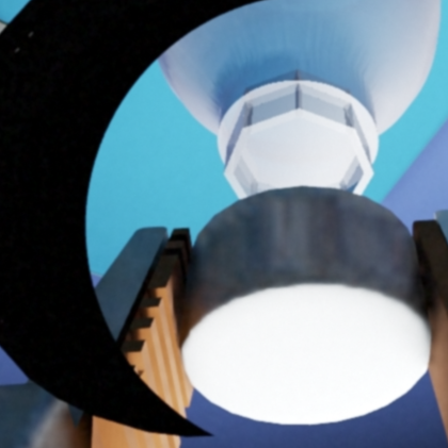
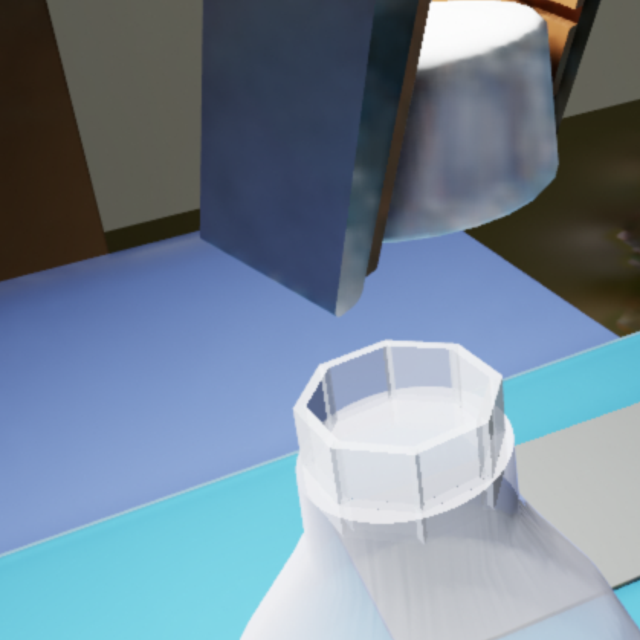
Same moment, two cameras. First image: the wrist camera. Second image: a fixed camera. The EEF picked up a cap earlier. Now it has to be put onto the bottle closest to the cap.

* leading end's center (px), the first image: (305, 264)
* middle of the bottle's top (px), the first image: (299, 174)
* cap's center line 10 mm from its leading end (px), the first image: (307, 325)
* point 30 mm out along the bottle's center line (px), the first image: (303, 311)
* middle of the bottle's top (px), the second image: (398, 391)
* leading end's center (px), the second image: (411, 188)
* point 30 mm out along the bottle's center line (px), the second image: (369, 147)
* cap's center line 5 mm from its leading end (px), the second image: (404, 141)
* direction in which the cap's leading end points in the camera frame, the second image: [0.14, 0.90, 0.40]
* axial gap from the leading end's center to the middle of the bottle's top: 26.3 mm
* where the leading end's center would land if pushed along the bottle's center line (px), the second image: (433, 404)
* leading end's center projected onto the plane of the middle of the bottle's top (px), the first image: (301, 148)
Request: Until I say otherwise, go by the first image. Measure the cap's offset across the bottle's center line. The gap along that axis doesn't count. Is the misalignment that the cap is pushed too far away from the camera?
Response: No
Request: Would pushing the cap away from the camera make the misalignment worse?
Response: No
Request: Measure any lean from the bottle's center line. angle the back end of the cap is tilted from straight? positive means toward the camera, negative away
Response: -3°
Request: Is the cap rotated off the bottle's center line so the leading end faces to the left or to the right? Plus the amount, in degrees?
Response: 0°
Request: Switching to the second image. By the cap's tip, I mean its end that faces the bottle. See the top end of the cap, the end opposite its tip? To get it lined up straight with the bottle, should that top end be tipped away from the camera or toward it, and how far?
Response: Toward the camera, 2 degrees.
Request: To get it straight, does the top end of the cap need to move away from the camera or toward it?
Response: Toward
